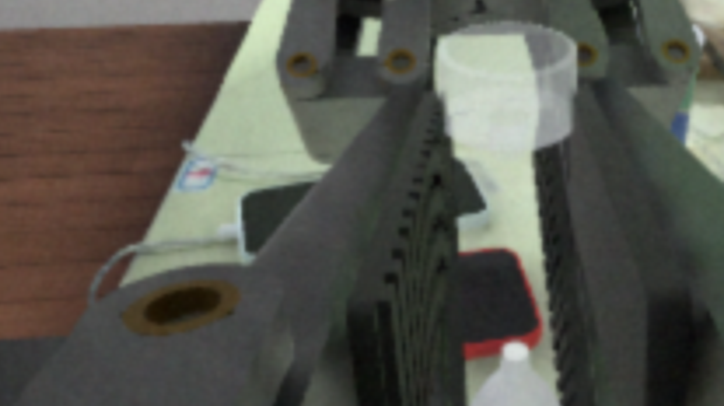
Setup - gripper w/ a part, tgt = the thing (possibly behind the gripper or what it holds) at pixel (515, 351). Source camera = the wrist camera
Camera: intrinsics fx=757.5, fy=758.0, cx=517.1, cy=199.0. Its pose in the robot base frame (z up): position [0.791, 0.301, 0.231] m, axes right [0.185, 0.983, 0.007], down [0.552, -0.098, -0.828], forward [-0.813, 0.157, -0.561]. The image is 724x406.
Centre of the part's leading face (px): (508, 152)
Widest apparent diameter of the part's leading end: 36 px
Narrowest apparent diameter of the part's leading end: 19 px
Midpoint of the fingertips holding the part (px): (509, 158)
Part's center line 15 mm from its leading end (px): (507, 59)
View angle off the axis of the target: 44.6°
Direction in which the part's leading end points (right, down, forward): [0.00, 0.82, 0.57]
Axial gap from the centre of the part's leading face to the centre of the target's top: 3.80 cm
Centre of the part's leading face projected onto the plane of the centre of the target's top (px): (508, 335)
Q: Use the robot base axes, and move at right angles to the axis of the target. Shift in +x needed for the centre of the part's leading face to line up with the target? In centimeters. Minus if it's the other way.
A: 0.39
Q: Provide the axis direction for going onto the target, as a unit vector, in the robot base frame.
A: [0.00, 0.00, -1.00]
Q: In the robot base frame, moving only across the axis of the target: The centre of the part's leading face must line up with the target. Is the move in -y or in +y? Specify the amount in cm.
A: +y, 0.07 cm
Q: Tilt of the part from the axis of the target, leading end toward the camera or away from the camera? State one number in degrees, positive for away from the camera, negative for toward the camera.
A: 0.9
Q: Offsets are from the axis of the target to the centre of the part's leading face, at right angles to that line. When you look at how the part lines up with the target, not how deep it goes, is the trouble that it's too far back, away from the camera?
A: Yes
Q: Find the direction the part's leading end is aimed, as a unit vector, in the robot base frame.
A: [-0.01, 0.01, -1.00]
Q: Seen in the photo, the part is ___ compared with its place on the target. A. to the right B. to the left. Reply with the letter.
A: B
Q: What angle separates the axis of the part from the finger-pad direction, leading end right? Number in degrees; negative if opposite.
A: -1.9
